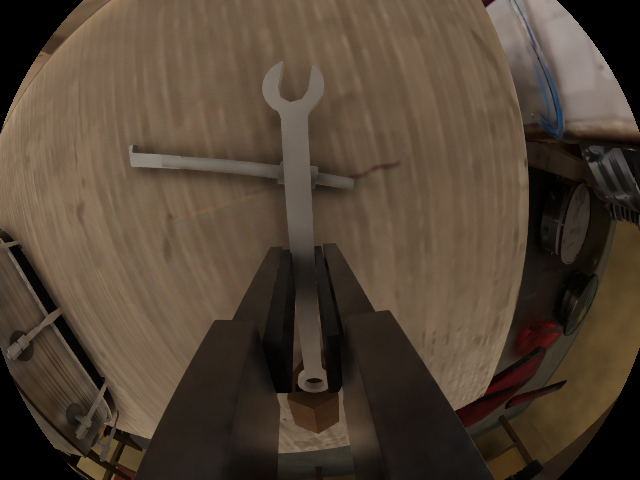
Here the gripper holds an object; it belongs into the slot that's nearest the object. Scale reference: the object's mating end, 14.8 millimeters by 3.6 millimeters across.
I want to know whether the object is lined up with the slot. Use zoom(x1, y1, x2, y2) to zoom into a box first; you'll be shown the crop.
zoom(260, 300, 400, 440)
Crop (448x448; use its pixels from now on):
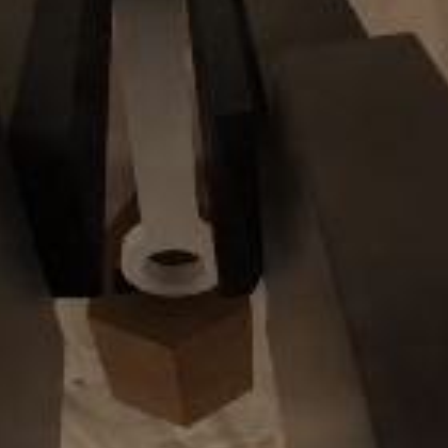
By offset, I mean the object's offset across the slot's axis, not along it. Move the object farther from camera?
Yes
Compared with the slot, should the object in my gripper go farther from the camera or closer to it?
It should go farther from the camera.
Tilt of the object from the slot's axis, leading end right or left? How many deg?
left, 1°
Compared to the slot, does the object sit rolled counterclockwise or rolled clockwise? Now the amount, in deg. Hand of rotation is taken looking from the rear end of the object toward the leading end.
clockwise, 4°
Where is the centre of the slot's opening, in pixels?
[166, 277]
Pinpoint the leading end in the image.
[177, 286]
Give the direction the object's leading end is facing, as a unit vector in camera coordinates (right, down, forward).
[0.05, 0.95, 0.32]
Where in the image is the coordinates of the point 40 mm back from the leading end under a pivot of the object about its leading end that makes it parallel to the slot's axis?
[150, 87]
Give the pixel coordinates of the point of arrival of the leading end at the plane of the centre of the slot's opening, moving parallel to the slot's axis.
[178, 294]
